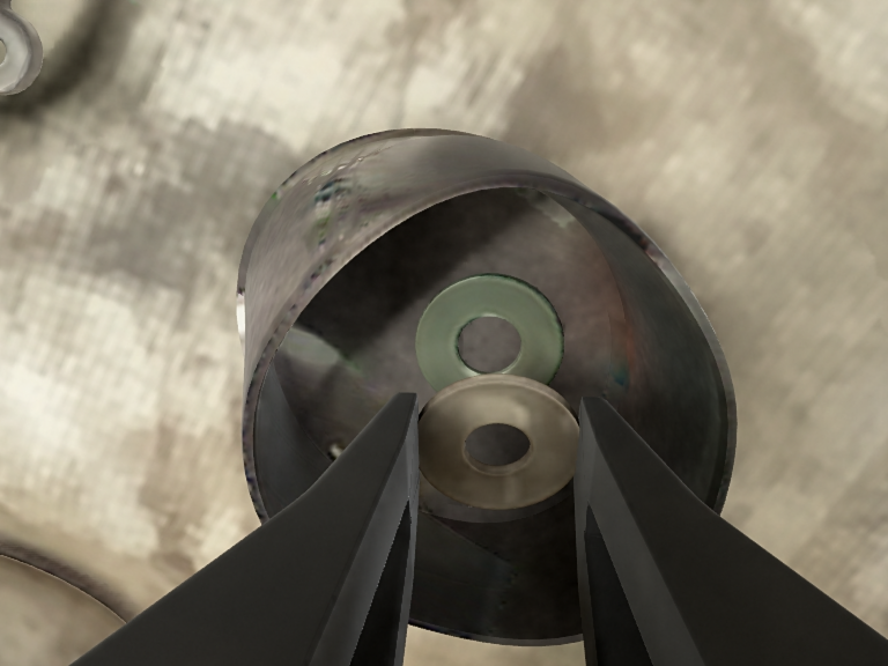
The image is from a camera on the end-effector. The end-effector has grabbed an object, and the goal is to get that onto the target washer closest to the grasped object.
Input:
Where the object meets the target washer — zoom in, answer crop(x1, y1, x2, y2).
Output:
crop(270, 216, 720, 666)
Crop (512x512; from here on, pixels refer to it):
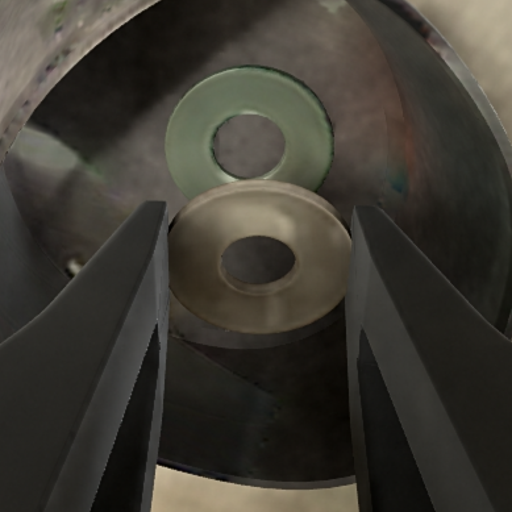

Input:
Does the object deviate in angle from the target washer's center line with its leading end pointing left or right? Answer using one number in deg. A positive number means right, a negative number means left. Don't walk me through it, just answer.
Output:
2

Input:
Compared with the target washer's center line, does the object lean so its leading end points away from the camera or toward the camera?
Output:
toward

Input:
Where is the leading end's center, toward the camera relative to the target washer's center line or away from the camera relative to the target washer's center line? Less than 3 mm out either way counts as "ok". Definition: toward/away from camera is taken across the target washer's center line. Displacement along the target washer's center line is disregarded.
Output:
ok

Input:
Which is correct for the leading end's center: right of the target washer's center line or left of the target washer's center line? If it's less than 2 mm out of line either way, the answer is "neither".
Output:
neither
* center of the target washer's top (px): (249, 148)
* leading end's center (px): (258, 254)
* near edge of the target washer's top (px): (244, 66)
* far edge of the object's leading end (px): (262, 323)
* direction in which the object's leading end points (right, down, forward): [0.05, -0.56, 0.83]
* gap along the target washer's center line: 33 mm
